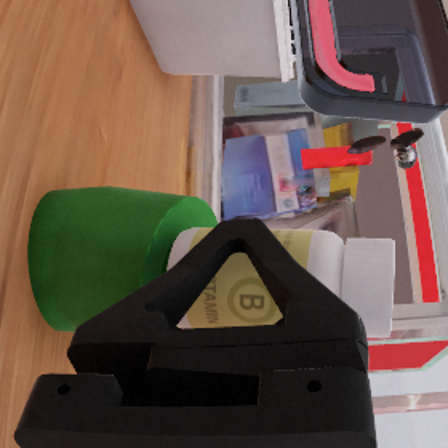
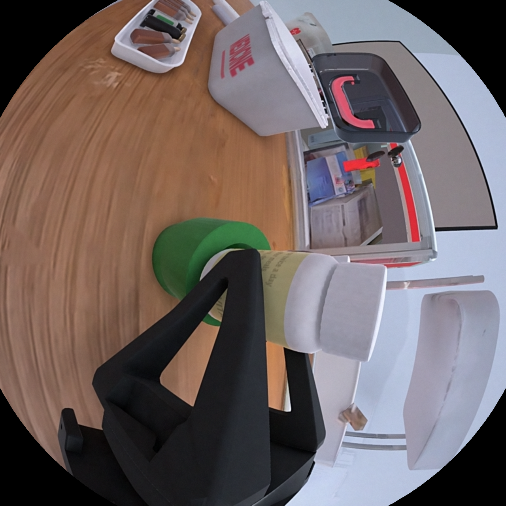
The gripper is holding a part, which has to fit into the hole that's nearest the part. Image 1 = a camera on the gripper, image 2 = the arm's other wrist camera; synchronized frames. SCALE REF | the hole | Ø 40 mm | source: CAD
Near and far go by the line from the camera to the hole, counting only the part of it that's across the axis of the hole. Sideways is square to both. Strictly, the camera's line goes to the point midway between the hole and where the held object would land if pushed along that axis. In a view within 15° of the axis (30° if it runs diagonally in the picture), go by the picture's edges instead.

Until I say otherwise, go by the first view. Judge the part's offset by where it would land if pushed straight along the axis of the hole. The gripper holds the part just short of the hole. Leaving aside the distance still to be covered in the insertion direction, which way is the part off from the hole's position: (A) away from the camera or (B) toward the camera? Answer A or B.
B
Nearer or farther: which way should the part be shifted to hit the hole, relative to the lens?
Farther
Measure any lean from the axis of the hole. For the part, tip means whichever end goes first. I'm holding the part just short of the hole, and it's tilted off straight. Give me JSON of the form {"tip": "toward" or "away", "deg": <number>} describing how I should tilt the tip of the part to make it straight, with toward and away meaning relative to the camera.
{"tip": "away", "deg": 6}
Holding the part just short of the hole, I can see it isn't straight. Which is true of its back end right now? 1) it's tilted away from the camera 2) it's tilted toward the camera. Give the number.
1
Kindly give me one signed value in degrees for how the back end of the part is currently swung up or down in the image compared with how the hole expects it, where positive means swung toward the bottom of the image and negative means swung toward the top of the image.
-8°
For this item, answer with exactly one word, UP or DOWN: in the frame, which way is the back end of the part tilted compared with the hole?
UP
